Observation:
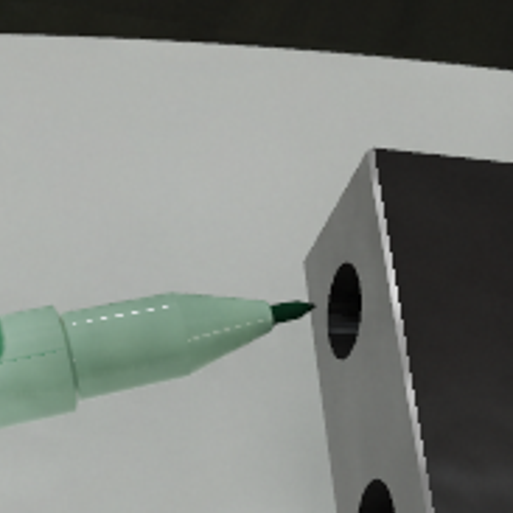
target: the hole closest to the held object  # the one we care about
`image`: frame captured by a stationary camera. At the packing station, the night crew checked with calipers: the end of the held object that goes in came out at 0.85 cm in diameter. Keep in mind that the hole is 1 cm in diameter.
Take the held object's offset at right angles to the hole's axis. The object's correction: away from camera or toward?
Away from the camera.
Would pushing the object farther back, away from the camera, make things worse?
No
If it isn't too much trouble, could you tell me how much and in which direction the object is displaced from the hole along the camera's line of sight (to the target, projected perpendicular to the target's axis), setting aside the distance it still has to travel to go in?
4.7 mm toward the camera
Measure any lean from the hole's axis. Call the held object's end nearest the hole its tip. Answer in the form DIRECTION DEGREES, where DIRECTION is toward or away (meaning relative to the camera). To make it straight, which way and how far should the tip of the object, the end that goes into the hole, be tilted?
away 3
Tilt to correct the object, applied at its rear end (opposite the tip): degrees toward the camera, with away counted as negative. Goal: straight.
3°
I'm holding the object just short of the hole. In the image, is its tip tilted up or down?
Up
